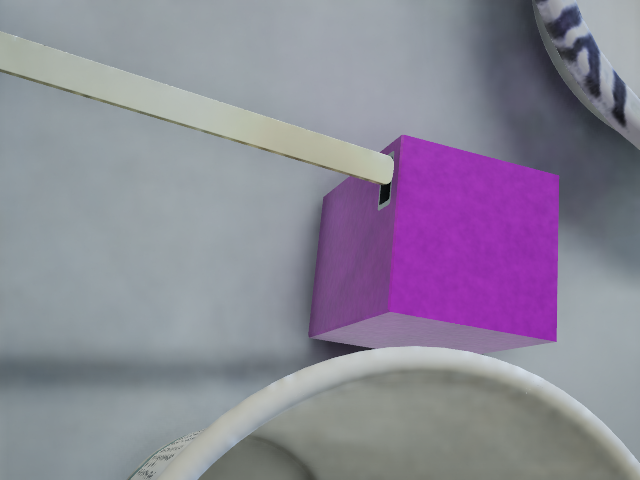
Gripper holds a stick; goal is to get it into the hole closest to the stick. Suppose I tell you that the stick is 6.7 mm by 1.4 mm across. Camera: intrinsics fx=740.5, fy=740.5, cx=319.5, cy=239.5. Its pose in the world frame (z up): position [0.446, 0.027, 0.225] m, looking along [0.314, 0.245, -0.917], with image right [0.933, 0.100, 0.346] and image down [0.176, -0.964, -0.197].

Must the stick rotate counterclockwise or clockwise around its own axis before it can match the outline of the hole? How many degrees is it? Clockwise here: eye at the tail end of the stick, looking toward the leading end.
counterclockwise, 5°
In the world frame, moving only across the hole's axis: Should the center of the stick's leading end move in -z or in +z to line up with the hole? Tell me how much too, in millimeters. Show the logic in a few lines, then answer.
Move down in the image ≈ 2.2 mm, along [-0.02, -0.93, -0.37]
Move away from the camera ≈ 9.7 mm, along [0.01, 0.37, -0.93]
z: 2.2 × -0.37 + 9.7 × -0.93 = -9.8 mm
=> -z, 9.8 mm
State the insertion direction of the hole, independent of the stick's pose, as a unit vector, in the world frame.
[1.00, -0.02, 0.00]
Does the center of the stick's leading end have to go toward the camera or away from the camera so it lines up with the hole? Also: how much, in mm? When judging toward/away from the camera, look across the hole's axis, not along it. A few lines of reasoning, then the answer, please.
Leading end at [391, 172], hole at [385, 180]
Gap along the axis ≈ 3.0 mm
Pushed straight in, it lands at [404, 175]
Its miss has a component of 16.3 px toward the camera
Scale that way ≈ 1.68 px/mm
Offset = 16.3 / 1.68 = 9.7 mm
=> away, 9.7 mm
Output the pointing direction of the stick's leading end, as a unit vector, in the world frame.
[0.99, -0.01, -0.15]
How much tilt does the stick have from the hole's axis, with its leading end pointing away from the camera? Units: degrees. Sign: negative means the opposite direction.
8
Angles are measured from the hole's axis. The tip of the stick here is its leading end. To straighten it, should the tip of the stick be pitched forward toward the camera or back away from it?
The tip should be pitched forward toward the camera.
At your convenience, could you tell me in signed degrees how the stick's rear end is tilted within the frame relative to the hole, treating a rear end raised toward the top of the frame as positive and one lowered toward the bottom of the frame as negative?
+3°
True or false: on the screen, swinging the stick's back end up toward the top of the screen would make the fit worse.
True
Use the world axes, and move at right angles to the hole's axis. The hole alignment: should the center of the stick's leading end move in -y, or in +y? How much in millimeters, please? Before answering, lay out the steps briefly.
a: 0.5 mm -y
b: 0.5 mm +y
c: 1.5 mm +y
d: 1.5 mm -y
Move down in the image ≈ 2.2 mm, along [-0.02, -0.93, -0.37]
Move away from the camera ≈ 9.7 mm, along [0.01, 0.37, -0.93]
y: 2.2 × -0.93 + 9.7 × 0.37 = 1.5 mm
=> c
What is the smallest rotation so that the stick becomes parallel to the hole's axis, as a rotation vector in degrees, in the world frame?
[0, -9, 0]
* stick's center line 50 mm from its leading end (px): [175, 105]
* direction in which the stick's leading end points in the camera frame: [0.87, 0.22, 0.44]
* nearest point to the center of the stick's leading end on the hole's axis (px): [374, 178]
